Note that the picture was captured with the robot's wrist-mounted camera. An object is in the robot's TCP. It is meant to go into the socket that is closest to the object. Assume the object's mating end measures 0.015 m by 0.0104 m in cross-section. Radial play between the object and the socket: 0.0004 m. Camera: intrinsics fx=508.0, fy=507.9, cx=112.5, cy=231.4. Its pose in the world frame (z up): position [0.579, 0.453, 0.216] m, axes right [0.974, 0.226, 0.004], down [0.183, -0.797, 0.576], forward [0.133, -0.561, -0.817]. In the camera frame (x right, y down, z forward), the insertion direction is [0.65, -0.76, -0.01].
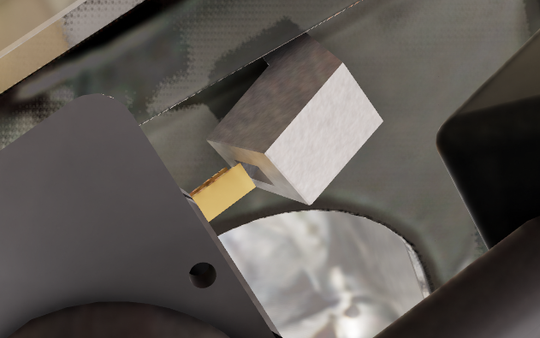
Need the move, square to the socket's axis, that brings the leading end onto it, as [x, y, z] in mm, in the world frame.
[2.6, -0.8, 1.5]
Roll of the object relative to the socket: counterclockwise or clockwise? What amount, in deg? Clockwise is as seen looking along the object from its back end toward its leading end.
Counterclockwise, 18°
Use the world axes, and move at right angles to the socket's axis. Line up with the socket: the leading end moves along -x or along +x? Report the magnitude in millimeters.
+x, 2.6 mm
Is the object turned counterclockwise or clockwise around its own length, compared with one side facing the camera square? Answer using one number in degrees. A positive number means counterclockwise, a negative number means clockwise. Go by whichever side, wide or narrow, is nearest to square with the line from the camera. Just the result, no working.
-10
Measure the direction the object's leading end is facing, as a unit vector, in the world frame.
[0.69, 0.57, -0.44]
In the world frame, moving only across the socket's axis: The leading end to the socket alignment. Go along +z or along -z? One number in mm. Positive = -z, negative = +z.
-1.5
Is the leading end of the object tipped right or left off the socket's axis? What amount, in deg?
Right, 12°
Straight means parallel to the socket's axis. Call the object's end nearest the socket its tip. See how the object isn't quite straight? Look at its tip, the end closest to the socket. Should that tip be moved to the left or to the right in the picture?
Left
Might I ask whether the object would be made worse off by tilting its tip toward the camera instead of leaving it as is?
No
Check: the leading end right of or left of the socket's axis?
Left
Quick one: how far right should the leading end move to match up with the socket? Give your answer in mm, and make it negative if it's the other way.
3.1
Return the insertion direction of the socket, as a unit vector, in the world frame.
[0.50, 0.76, -0.43]
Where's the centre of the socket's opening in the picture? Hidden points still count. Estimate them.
(254, 172)
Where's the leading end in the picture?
(239, 176)
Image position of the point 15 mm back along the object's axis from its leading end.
(208, 200)
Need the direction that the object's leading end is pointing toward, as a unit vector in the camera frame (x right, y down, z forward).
[0.80, -0.59, 0.13]
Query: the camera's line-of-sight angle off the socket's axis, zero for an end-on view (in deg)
75°
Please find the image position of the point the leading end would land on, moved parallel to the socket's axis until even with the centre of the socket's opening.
(247, 167)
